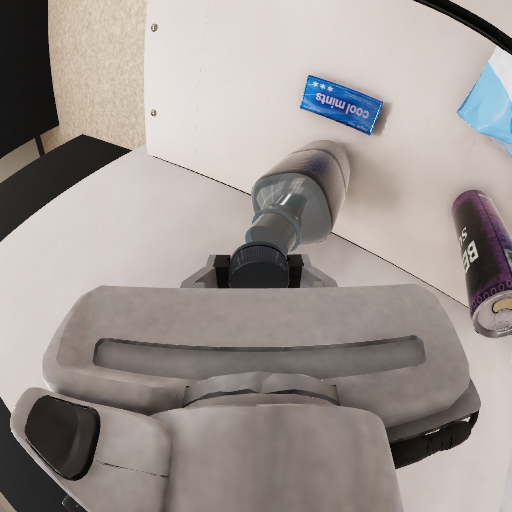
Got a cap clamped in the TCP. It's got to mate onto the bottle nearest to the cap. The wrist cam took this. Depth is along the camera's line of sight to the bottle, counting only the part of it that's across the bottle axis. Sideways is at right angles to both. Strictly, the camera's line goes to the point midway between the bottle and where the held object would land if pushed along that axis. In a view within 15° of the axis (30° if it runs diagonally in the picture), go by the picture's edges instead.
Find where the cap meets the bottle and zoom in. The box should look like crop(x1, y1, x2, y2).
crop(220, 180, 340, 300)
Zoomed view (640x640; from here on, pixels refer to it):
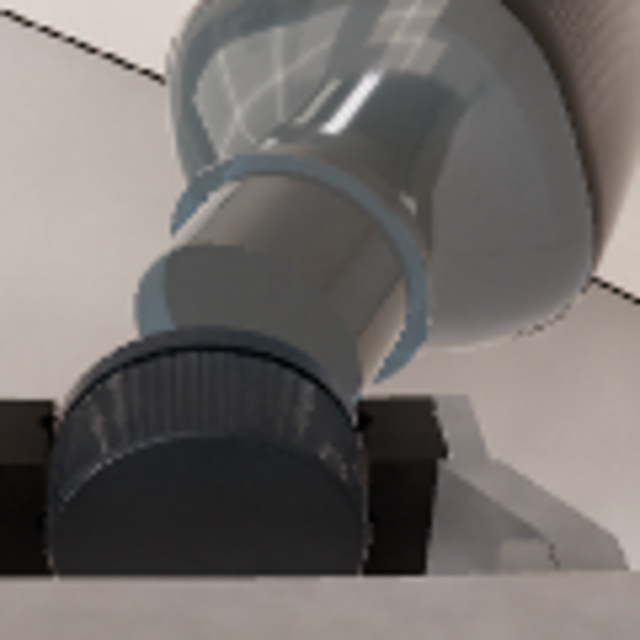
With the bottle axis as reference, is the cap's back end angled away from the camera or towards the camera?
Towards
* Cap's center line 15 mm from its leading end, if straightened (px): [150, 531]
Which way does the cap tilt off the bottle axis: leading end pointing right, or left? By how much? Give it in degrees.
Left, 22°
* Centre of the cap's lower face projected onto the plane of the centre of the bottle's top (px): [247, 392]
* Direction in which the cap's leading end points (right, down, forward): [0.00, -0.63, 0.77]
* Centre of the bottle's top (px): [244, 348]
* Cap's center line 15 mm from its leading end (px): [207, 533]
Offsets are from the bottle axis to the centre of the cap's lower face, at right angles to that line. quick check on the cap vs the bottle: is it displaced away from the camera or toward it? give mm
away from the camera, 7 mm
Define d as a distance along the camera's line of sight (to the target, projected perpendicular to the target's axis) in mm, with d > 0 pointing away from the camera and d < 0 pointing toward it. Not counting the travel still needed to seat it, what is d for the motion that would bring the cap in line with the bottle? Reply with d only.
-7
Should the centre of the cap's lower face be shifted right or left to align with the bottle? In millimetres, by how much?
Left, 4 mm
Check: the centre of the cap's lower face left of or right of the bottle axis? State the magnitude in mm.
Right, 4 mm
